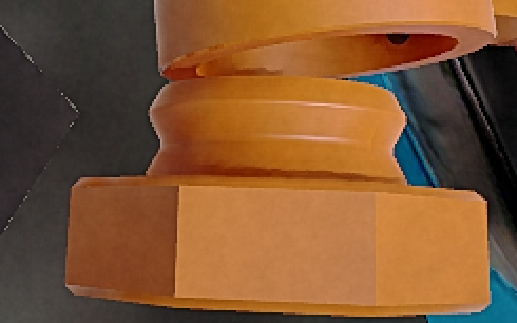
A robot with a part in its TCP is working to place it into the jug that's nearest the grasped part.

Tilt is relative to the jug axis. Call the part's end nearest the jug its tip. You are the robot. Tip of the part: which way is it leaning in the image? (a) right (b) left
a

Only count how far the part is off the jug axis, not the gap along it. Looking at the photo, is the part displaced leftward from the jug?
Yes

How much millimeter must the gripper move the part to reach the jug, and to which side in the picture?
6 mm to the right

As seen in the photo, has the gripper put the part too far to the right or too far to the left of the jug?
It has put it too far to the left.

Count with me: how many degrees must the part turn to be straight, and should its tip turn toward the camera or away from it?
1.7 degrees, toward the camera.
